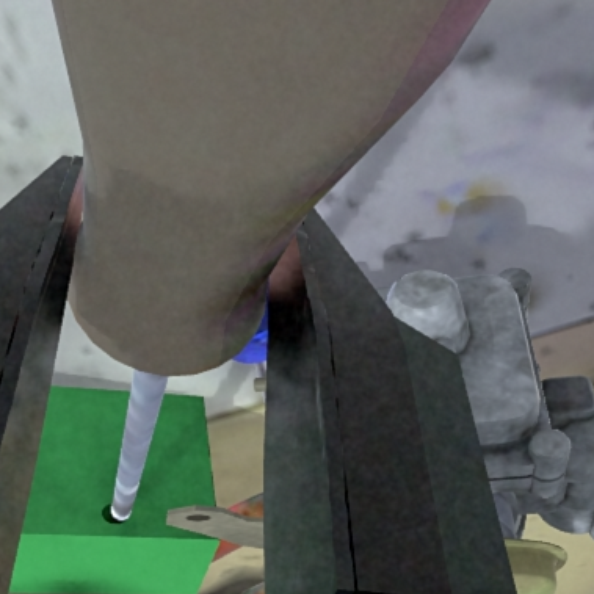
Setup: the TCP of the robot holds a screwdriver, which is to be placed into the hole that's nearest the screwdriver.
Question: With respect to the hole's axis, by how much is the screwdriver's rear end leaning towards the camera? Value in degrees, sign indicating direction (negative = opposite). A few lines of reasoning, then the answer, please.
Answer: If it were straight, the screwdriver would be seen about 33° from end-on
It's seen about 12° from end-on
Its rear end leans 33 - 12 = 21° closer to the camera, so its leading end points farther from the camera
Final answer: 21
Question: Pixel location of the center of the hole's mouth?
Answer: (114, 513)
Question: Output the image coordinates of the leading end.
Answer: (121, 510)
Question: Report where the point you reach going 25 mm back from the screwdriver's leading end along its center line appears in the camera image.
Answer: (127, 491)
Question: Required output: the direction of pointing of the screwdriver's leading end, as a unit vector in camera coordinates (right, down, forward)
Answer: [-0.15, 0.21, 0.97]
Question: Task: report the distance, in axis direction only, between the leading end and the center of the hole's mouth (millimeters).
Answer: 2.0
